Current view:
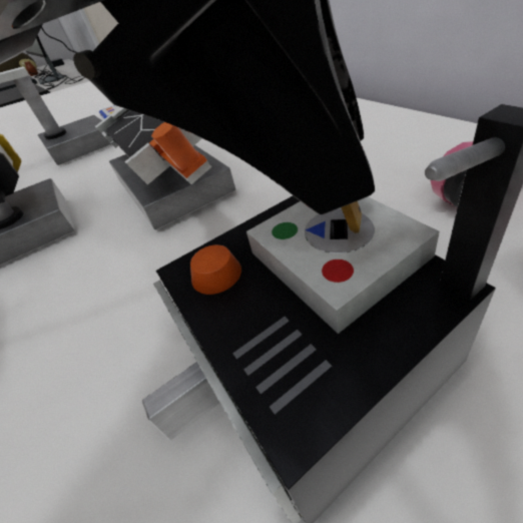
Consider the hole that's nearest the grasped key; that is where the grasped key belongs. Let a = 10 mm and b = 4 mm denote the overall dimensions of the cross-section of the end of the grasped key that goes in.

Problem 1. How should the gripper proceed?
Tilt the grasped key's back end 16° right, pivoting on its leading end. Roll it 9° counterclockwise, as seen from its back end. Move the grasped key 8.2 mm left. Then push it straight in.

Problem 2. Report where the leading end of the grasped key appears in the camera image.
(358, 226)

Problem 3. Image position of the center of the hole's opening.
(338, 229)

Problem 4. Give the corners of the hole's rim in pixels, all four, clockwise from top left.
(331, 220), (345, 220), (346, 238), (331, 238)

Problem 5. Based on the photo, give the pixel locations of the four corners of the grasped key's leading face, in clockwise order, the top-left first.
(355, 220), (362, 219), (360, 233), (353, 234)

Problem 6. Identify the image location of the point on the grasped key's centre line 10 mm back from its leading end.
(351, 209)

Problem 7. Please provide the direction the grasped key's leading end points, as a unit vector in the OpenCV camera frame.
[0.41, 0.71, 0.57]

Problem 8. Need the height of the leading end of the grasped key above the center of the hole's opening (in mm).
1.1 mm

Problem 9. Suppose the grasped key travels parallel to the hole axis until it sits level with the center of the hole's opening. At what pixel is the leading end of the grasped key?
(358, 228)

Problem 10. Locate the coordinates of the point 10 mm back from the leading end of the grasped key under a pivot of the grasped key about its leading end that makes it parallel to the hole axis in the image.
(358, 207)

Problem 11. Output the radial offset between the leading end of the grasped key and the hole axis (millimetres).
8.2 mm
